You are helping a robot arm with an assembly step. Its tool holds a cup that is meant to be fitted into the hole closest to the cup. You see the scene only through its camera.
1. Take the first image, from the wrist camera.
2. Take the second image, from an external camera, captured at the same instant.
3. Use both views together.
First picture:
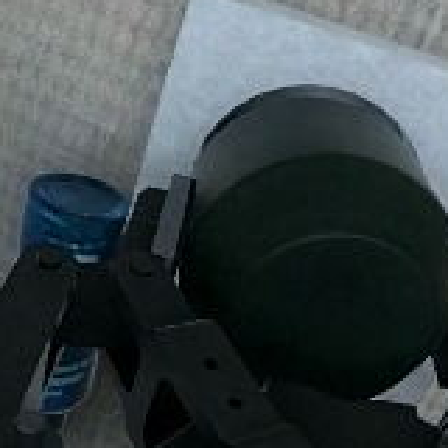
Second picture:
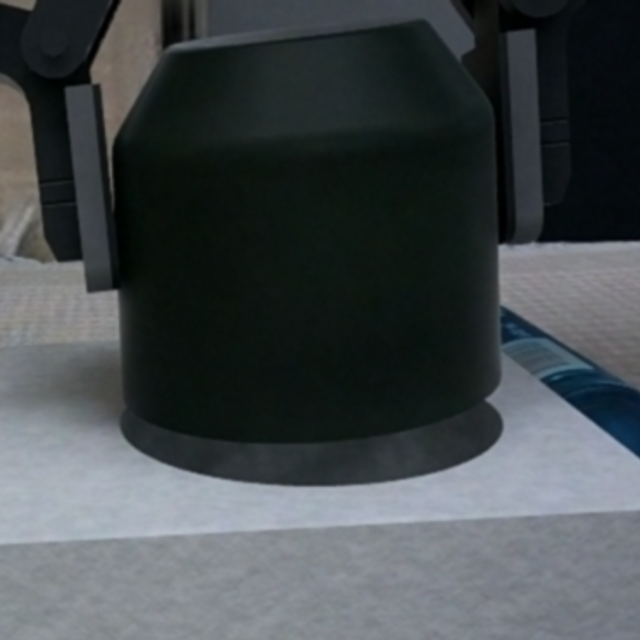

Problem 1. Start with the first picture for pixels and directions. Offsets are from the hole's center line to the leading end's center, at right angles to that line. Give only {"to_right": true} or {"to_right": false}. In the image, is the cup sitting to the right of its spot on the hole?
{"to_right": false}
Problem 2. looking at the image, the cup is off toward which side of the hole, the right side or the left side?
the left side
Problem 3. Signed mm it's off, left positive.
0.7 mm
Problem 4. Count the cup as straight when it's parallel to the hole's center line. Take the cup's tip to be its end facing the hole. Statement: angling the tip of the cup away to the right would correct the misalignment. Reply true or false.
true
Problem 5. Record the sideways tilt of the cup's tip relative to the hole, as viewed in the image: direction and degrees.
Left, 3°
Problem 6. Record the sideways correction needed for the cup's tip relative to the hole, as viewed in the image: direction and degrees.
Right, 3°
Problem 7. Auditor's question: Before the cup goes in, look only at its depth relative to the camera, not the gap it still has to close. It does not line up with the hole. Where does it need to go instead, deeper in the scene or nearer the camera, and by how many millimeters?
Nearer the camera, 1.3 mm
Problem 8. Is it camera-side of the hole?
No.
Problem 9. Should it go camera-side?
Yes.
